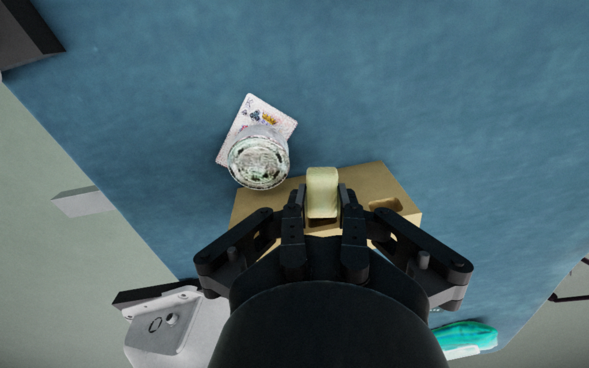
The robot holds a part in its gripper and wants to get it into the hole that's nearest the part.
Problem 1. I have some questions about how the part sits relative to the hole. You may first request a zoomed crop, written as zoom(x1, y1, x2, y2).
zoom(280, 150, 380, 250)
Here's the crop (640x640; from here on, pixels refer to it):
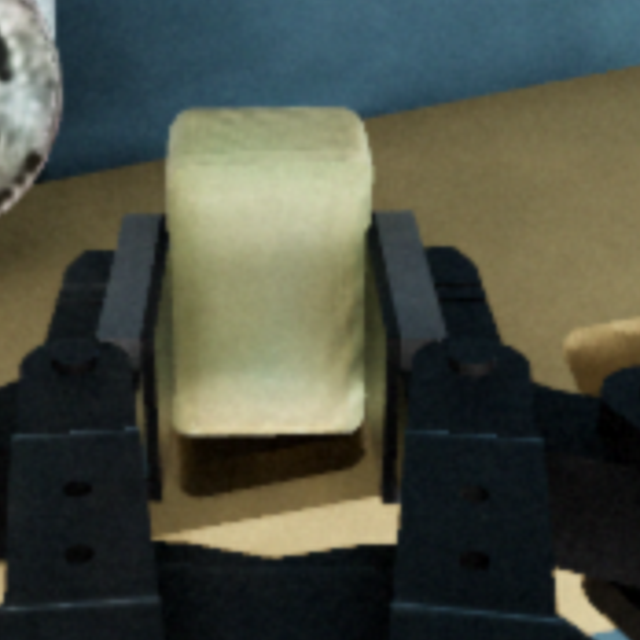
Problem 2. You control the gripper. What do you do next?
Tilt the part's tail end 8 degrees left and 14 degrees closer to the camera, pivoting on its leading end. Twist it 7 degrees counterclockwise, as seen from its tail end. Then guide it straight in.
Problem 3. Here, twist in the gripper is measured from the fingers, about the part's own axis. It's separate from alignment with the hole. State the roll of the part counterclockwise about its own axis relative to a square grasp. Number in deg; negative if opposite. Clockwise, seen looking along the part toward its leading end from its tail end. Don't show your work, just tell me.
1
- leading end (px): (268, 414)
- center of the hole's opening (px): (269, 434)
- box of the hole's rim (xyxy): [171, 374, 368, 497]
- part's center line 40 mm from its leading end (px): (266, 144)
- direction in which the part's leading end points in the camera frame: [0.05, 0.92, 0.38]
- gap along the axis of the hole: 4 mm
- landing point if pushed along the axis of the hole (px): (271, 433)
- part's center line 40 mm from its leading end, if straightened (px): (230, 183)
